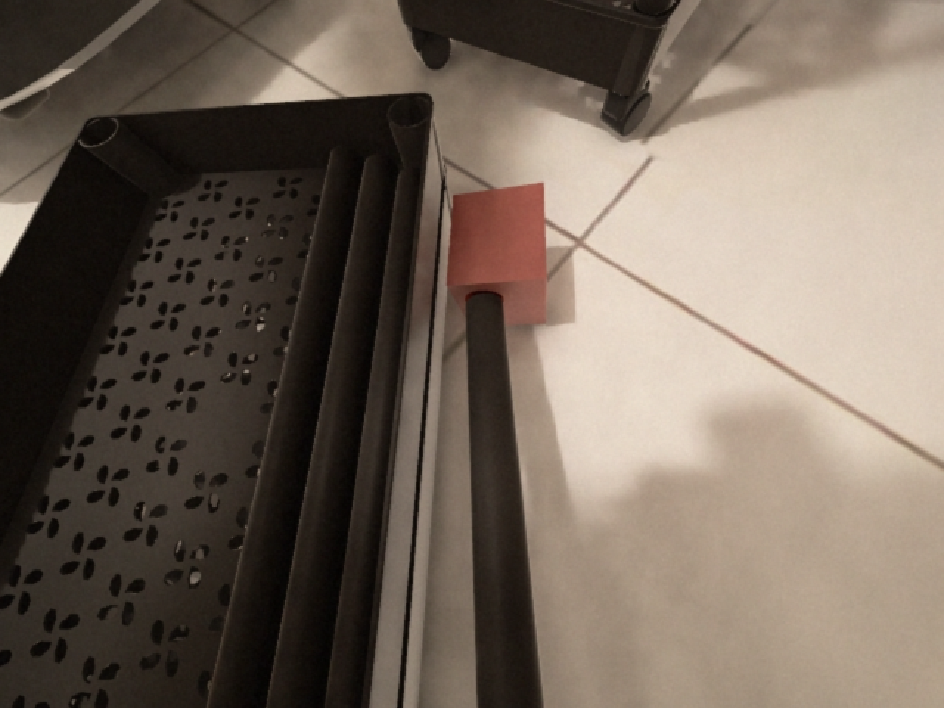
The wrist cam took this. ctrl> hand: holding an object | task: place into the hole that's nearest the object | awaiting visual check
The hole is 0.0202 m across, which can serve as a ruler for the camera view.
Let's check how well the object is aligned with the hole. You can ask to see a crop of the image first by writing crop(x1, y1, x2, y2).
crop(400, 240, 600, 440)
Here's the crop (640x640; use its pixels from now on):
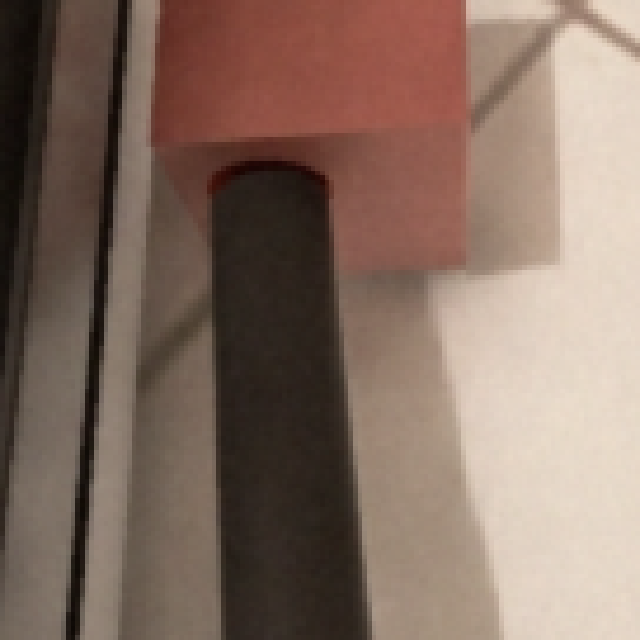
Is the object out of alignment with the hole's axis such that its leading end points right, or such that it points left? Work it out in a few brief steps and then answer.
Leading end at [269, 208]
50 mm back along its center line: [289, 517]
If it were straight, that would be at [257, 536]
The difference has a component of 30.2 px right
At about 7.43 px/mm, that's 30.2 / 7.43 = 4.1 mm
Its rear end leans asin(4.1 / 50) = 5° that way, so its leading end points left
Final answer: Left
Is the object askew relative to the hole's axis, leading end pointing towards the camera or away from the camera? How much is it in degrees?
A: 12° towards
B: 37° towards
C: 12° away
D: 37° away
C
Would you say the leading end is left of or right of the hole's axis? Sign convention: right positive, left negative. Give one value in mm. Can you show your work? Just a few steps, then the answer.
Leading end at [269, 208], hole at [269, 191]
Gap along the axis ≈ 5.3 mm
Pushed straight in, it lands at [270, 177]
Its miss has a component of 0.6 px right
Scale that way ≈ 6.33 px/mm
Offset = 0.6 / 6.33 = 0.1 mm
Final answer: 0.1
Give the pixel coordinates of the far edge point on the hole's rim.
[268, 218]
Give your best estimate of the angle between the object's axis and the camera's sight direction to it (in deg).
52
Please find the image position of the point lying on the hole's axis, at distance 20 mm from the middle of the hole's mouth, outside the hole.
[265, 309]
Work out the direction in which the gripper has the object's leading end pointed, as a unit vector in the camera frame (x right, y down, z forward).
[-0.03, -0.87, 0.49]
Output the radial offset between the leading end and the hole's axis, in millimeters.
4.5
